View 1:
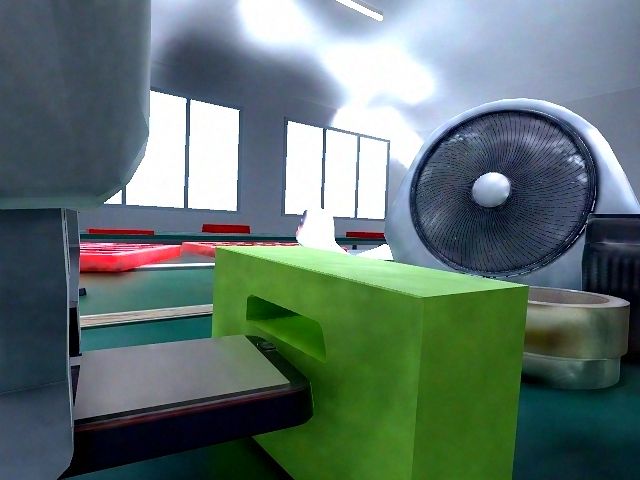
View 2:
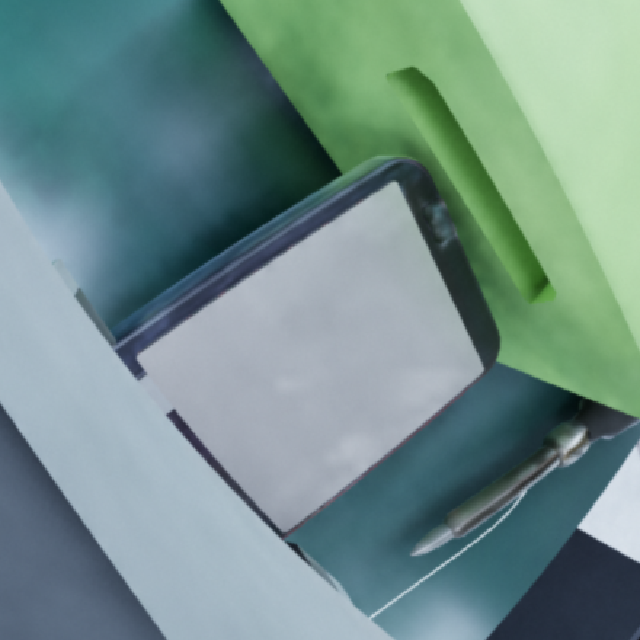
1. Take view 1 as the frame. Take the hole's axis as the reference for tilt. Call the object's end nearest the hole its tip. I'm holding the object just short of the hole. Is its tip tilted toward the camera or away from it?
Toward the camera.

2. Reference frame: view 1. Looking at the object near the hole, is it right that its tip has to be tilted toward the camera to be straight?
No

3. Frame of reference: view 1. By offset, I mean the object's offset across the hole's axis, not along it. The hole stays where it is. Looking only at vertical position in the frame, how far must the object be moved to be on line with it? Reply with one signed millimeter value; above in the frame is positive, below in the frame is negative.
+15 mm

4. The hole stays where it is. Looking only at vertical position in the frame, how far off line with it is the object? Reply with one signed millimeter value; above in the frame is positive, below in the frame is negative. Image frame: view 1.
-15 mm

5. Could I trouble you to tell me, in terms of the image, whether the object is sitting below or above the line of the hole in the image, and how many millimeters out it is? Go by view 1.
Below, 15 mm

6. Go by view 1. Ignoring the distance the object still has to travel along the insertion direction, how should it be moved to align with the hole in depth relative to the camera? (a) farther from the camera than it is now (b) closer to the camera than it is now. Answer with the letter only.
a

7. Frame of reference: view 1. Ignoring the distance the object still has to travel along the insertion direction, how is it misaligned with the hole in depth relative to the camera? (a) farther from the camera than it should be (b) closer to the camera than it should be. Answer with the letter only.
b

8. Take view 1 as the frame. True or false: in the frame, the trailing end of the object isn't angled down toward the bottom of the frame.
True
